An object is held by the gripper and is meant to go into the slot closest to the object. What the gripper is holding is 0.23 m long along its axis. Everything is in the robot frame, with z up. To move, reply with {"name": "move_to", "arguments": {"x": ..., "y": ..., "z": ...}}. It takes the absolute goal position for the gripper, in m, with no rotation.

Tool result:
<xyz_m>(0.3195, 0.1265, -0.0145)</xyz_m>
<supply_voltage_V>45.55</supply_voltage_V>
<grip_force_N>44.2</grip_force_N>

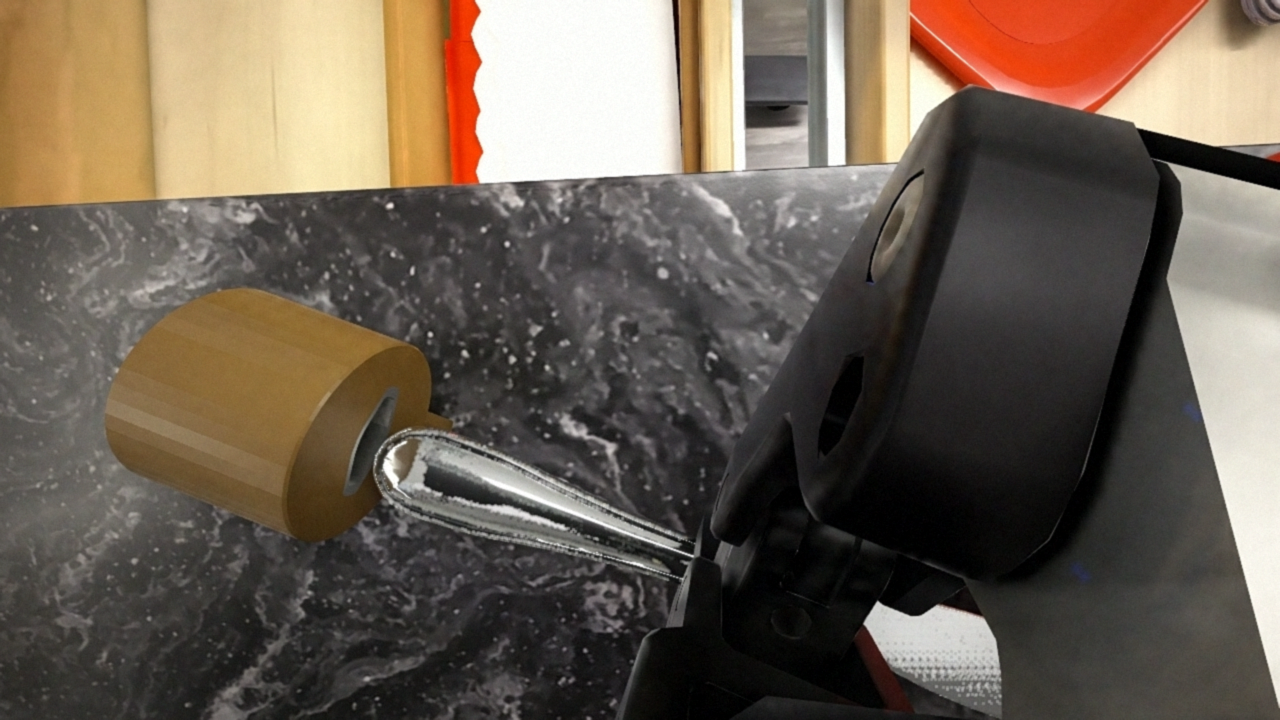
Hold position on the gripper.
{"name": "move_to", "arguments": {"x": 0.3195, "y": 0.1265, "z": -0.0145}}
